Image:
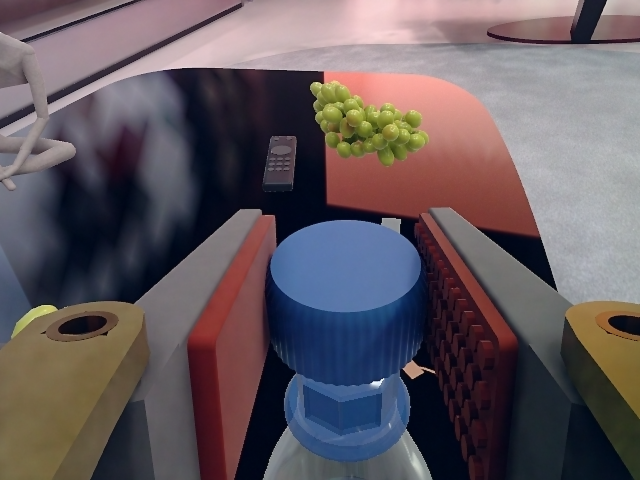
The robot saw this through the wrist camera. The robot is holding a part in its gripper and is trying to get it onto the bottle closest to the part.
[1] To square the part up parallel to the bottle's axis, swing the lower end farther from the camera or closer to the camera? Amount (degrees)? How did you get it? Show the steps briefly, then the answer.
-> Lower end at (345, 324)
10 mm back along its center line: (345, 286)
If it were straight, that would be at (345, 286)
The difference has a component of 0.5 px farther from the camera
At about 3.53 px/mm, that's 0.5 / 3.53 = 0.1 mm
Its upper end leans asin(0.1 / 10) = 1° that way, so its lower end points closer to the camera
Answer: farther, 1°
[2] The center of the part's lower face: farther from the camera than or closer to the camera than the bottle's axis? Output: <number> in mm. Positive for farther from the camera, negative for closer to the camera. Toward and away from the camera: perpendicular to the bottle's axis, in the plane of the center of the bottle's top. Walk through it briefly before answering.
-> Lower end at (345, 324), bottle at (346, 357)
Gap along the axis ≈ 20.2 mm
Pushed straight on, it lands at (346, 389)
Its miss has a component of 31.8 px closer to the camera
Scale that way ≈ 3.48 px/mm
Offset = 31.8 / 3.48 = 9.1 mm
Answer: -9.1
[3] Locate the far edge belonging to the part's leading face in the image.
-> (345, 276)
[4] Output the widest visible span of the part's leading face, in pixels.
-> 154 px
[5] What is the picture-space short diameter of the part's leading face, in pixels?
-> 109 px
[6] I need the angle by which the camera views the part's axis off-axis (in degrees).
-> 46°
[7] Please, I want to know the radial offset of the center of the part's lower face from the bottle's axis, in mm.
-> 9.1 mm
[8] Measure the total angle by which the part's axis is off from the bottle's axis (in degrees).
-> 1°
